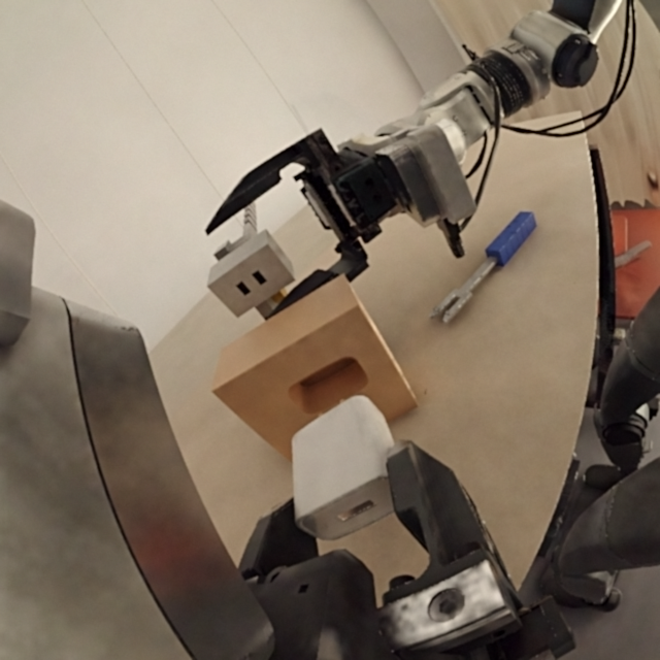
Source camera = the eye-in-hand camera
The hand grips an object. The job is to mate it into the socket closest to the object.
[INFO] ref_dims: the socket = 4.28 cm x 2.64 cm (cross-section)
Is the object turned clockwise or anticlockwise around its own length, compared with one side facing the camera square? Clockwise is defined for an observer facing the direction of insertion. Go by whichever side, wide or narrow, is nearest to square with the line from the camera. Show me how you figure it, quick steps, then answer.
Across its leading end, its midline runs from [322, 416] to [345, 401]
Square to the camera, that would run from [319, 411] to [348, 406]
So it's rolled about 27° anticlockwise
So: Anticlockwise

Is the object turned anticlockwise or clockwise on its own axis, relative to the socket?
Anticlockwise

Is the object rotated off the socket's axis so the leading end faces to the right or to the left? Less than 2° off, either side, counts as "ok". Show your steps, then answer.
Leading end at [333, 409]
50 mm back along its center line: [350, 489]
If it were straight, that would be at [353, 497]
The difference has a component of 1.2 px to the left
At about 2.73 px/mm, that's 1.2 / 2.73 = 0.4 mm
Its rear end leans asin(0.4 / 50) = 0° that way
So: ok

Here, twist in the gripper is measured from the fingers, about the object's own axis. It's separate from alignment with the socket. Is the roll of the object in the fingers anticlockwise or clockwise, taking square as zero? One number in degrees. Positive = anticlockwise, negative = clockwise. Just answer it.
4

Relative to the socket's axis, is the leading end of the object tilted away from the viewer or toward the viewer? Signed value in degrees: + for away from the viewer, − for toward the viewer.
7

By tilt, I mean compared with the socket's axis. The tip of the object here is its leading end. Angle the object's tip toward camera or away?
toward

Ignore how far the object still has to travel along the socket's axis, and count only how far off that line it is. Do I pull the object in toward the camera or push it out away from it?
Push it out away from the camera, 5.1 mm.

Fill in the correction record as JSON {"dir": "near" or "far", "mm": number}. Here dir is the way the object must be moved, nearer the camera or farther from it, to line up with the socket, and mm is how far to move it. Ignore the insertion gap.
{"dir": "far", "mm": 5.1}

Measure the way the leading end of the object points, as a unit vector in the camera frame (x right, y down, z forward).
[-0.11, -0.39, 0.91]

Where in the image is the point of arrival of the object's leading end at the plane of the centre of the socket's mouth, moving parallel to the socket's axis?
[327, 379]
